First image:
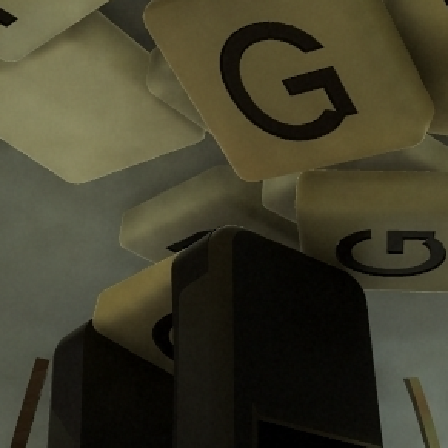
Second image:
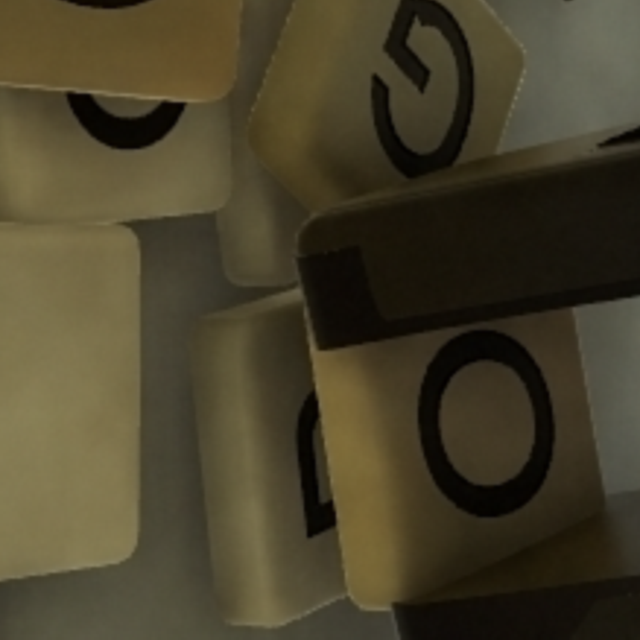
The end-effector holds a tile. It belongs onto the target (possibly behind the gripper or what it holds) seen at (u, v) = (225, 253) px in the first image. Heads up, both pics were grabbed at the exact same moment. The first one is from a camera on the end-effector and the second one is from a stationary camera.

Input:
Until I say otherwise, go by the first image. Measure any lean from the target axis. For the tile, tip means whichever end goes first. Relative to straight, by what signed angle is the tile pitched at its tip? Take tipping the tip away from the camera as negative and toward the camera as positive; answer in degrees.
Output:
-12°

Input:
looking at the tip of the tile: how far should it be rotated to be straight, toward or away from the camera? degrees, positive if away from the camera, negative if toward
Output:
-12°

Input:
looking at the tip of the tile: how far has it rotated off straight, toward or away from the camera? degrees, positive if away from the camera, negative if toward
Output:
+12°

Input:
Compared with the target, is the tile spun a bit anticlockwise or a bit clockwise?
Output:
clockwise

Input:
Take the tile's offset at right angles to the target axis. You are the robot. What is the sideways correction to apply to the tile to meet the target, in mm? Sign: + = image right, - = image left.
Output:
+1 mm

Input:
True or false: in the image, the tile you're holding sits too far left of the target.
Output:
True

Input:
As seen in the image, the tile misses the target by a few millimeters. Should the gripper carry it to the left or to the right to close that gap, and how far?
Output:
To the right, 1 mm

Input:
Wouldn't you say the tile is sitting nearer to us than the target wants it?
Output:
Yes

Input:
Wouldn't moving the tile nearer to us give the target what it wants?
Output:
No
